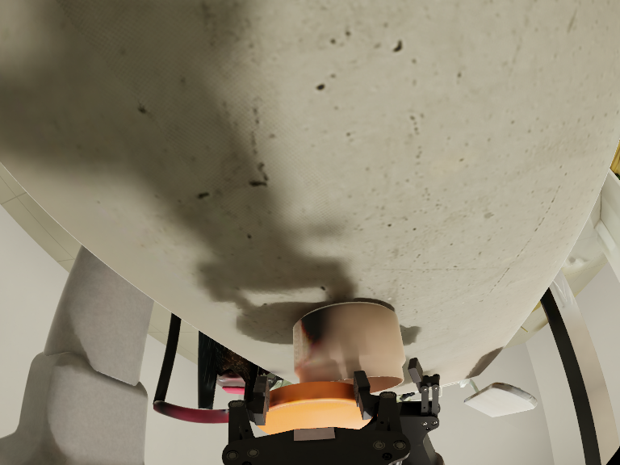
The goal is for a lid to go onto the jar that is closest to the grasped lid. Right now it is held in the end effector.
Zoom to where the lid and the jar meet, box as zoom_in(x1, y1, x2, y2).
zoom_in(140, 145, 460, 465)
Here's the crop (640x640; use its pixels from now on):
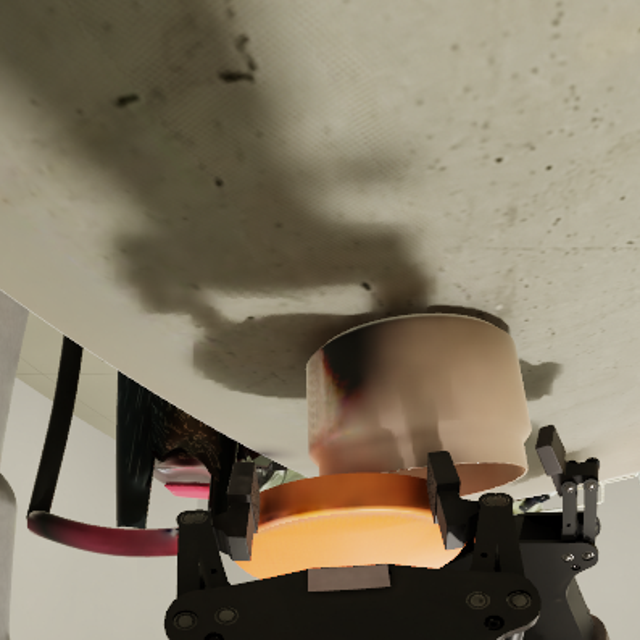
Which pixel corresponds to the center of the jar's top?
(424, 487)
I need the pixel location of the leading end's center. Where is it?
(347, 525)
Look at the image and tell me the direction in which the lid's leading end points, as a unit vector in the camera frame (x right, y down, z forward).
[-0.06, -0.55, 0.83]
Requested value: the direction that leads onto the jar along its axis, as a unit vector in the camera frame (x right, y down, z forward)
[-0.05, -0.76, 0.64]
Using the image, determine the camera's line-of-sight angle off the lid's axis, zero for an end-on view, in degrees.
66.6°
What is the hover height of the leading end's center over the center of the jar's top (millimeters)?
13.7 mm
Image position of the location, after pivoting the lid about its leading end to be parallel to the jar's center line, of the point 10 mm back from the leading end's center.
(349, 550)
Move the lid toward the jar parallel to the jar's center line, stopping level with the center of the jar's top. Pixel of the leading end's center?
(346, 492)
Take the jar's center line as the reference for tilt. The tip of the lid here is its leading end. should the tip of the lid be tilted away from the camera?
no
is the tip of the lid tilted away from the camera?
yes
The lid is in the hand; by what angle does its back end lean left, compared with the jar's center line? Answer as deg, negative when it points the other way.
-2.1
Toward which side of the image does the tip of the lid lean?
Left
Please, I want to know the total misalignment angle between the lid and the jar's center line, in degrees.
16.4°
